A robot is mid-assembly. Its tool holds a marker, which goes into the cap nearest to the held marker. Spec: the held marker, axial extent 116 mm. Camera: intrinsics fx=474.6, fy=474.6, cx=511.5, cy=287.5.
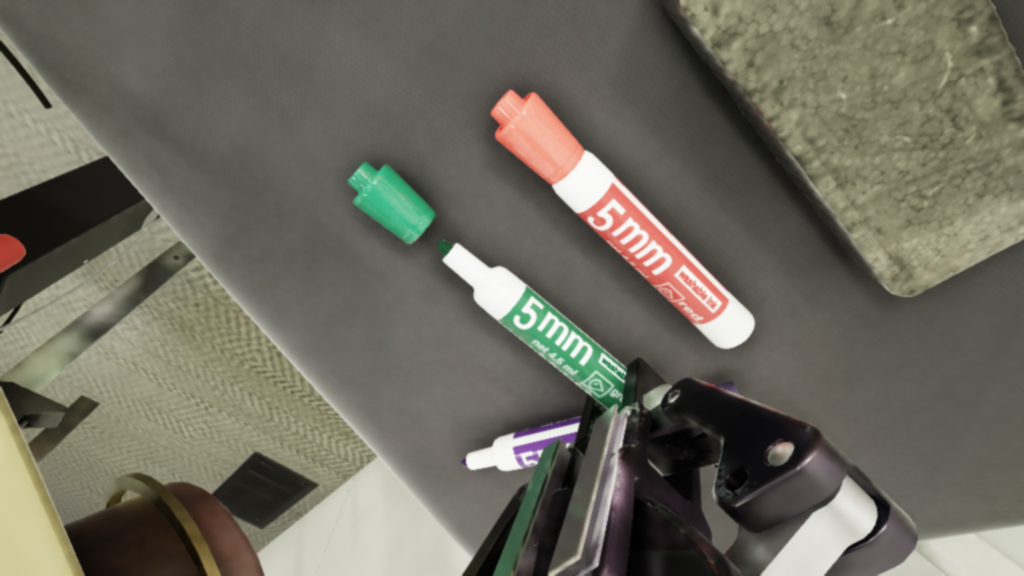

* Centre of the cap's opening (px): [422, 228]
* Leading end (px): [438, 242]
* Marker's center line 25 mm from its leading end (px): [490, 285]
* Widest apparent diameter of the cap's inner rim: 37 px
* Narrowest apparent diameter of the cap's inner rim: 5 px
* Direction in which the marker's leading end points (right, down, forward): [-0.76, -0.63, -0.19]
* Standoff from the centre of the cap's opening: 7.1 mm
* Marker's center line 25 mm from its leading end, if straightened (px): [487, 285]
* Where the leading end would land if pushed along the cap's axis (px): [423, 229]
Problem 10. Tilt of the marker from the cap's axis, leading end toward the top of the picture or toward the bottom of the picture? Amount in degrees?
1° down
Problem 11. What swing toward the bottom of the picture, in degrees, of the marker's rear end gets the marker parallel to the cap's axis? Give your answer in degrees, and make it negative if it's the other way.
1
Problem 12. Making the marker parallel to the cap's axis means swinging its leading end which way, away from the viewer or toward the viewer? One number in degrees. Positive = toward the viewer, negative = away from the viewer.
9
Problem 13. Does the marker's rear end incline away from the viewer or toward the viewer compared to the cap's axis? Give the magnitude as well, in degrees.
9° toward
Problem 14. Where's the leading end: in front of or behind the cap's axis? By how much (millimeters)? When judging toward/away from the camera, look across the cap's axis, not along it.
Hard to tell from this view: somewhere between 9.0 mm in front and 3.0 mm behind. A closer look or another angle would help.
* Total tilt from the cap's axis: 9°
